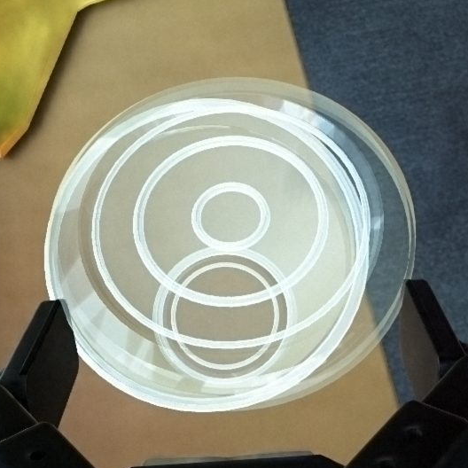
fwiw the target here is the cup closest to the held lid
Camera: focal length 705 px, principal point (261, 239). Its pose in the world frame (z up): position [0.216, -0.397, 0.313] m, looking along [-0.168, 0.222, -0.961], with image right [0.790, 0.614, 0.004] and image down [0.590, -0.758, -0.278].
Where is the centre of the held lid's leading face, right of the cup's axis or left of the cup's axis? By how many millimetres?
Right, 8 mm
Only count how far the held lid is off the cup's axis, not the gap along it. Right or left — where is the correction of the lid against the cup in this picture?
Left
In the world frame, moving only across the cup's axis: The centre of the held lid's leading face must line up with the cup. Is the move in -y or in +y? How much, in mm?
-y, 5 mm
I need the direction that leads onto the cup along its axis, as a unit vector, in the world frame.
[0.00, 0.00, -1.00]
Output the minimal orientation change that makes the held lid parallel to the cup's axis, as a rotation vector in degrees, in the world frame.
[9, 9, 0]
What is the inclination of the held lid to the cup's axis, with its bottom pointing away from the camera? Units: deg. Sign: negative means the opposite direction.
-12
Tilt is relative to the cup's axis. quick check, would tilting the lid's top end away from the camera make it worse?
yes
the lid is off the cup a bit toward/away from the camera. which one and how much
toward, 2 mm
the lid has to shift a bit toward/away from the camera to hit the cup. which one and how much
away, 2 mm
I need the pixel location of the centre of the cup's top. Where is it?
(206, 243)
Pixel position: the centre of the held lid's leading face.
(232, 231)
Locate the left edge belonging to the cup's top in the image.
(43, 274)
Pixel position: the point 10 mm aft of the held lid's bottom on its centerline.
(230, 212)
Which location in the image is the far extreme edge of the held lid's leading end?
(204, 93)
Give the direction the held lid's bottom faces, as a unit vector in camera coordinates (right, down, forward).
[0.03, 0.47, 0.88]
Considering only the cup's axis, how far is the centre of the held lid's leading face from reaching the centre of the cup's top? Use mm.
13 mm
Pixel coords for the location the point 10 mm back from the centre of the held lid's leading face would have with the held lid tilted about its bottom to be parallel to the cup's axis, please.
(231, 219)
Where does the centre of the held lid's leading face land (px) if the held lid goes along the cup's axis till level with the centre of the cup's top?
(234, 244)
